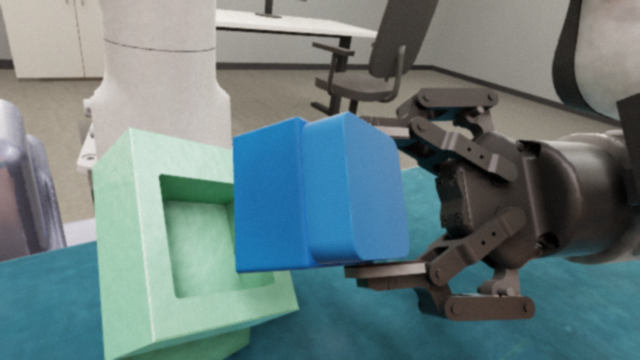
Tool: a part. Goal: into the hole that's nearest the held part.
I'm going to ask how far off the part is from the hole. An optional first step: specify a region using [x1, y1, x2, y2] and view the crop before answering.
[80, 10, 430, 360]
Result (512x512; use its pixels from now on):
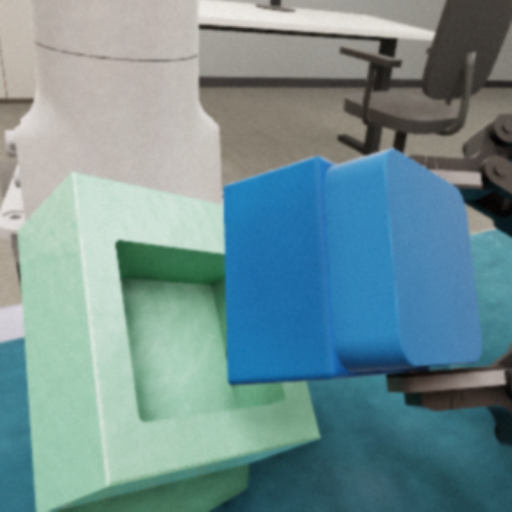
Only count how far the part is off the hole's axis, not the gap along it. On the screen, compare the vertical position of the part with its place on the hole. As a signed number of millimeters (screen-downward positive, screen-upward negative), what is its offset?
+3.9 mm
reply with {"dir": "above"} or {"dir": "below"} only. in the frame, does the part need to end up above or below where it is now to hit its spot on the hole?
{"dir": "above"}
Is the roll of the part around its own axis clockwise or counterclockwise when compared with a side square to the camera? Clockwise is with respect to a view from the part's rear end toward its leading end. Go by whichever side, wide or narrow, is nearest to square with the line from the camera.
clockwise
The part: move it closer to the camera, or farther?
Closer
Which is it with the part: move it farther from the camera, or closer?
Move it closer to the camera, 7.6 mm.
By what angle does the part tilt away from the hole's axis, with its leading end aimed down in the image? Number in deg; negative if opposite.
-16
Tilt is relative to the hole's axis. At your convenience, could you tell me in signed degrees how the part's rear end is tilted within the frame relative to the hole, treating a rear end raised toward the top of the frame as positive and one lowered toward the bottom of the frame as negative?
-16°
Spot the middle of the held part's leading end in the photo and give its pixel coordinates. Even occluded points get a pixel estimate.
(289, 289)
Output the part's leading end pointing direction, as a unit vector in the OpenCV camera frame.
[-0.84, 0.17, 0.51]
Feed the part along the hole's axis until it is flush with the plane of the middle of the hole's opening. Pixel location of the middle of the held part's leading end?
(223, 327)
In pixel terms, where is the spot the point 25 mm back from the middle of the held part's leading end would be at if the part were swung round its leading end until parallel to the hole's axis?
(338, 260)
